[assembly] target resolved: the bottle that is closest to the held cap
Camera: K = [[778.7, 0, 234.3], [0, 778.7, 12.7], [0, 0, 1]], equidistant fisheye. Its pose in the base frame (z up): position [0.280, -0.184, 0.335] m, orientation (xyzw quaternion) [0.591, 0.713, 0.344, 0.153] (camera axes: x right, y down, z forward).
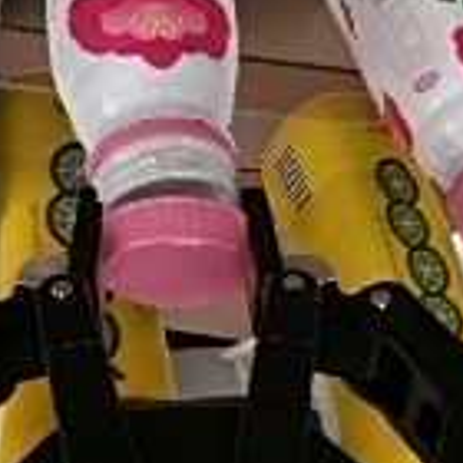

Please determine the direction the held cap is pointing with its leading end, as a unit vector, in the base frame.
[-0.05, 0.11, -0.99]
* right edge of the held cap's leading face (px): (253, 232)
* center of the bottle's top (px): (169, 212)
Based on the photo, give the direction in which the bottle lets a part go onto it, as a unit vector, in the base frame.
[0.00, 0.00, -1.00]
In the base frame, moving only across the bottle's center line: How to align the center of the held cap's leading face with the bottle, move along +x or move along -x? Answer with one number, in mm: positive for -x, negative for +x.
3.7
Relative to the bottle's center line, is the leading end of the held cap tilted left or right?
right
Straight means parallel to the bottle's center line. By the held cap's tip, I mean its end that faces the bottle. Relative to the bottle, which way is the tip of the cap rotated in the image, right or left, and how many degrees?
Right, 7 degrees
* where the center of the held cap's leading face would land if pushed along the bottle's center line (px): (172, 220)
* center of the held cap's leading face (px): (174, 237)
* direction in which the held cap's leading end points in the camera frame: [-0.07, -0.70, 0.71]
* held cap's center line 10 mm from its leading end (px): (175, 270)
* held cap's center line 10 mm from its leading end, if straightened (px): (180, 270)
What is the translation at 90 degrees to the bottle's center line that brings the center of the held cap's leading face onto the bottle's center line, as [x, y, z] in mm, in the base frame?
[-3.7, -1.5, 0.0]
